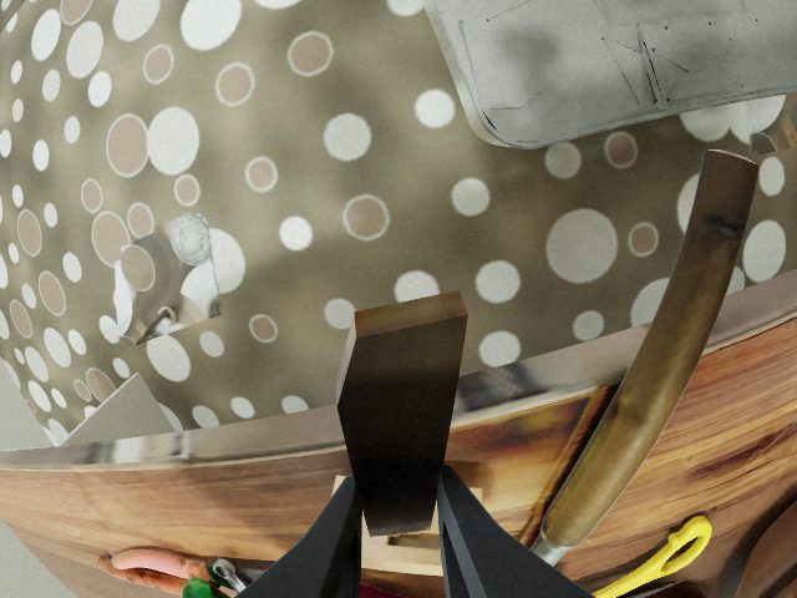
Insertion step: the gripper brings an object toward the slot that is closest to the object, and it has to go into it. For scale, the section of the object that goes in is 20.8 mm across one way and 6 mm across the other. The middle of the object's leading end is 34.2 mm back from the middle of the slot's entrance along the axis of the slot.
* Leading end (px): (399, 526)
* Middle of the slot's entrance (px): (413, 539)
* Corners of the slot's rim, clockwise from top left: (388, 529), (440, 534), (438, 549), (385, 544)
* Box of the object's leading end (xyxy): [368, 514, 430, 537]
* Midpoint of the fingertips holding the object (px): (398, 485)
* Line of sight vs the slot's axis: 17.2°
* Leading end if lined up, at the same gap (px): (413, 511)
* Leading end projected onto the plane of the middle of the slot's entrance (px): (401, 551)
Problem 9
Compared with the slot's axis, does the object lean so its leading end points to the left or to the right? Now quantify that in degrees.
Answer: Left, 1.3°
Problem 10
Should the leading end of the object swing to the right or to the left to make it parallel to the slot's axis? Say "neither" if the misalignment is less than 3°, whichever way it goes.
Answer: neither
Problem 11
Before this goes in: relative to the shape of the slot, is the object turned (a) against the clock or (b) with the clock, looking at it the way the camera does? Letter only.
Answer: a
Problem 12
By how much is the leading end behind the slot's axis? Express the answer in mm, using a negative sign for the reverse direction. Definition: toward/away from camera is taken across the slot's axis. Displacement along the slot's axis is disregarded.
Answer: -5
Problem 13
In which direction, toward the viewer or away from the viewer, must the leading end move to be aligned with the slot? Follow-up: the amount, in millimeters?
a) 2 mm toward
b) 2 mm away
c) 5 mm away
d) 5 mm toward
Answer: c
